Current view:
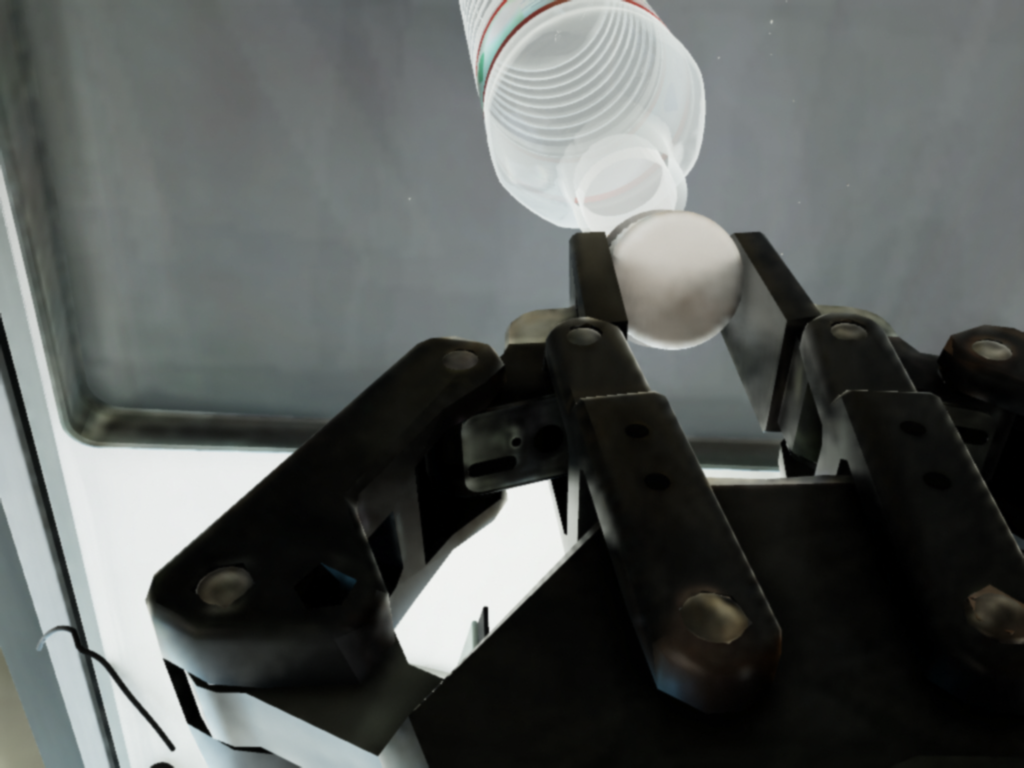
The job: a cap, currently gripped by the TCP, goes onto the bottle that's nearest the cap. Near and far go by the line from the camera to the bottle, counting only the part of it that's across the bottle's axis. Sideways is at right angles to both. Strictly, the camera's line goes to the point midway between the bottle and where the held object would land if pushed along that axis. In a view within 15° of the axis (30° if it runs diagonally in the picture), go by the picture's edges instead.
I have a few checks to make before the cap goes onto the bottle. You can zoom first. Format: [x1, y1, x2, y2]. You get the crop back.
[480, 10, 840, 370]
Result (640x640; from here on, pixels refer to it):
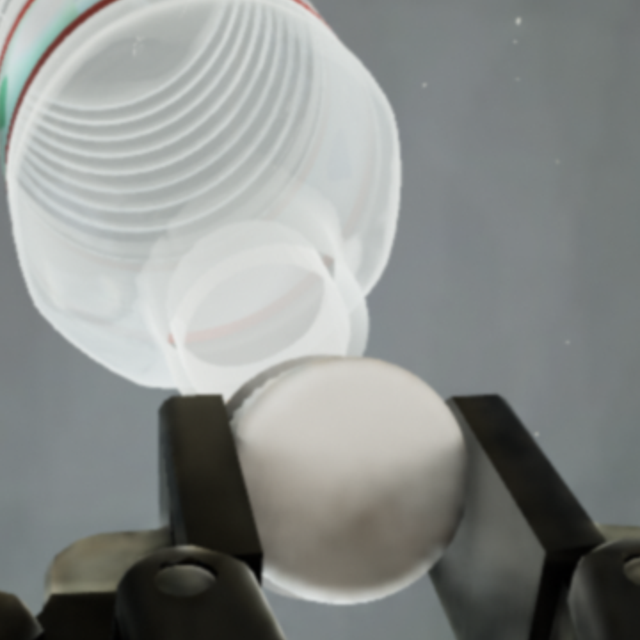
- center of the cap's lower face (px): (319, 478)
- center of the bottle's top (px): (266, 343)
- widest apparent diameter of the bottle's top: 174 px
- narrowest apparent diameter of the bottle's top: 147 px
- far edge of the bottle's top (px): (294, 410)
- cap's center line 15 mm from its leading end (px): (346, 481)
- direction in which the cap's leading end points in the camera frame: [-0.02, -0.14, 0.99]
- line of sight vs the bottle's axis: 30.0°
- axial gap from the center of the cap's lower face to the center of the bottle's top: 33 mm
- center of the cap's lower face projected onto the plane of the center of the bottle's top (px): (260, 341)
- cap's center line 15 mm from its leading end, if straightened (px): (351, 554)
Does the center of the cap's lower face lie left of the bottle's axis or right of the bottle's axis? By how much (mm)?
left, 1 mm
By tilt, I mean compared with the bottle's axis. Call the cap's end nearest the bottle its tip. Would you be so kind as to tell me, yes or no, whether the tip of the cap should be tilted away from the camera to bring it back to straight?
No
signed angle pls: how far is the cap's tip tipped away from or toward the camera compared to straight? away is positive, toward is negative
+29.8°
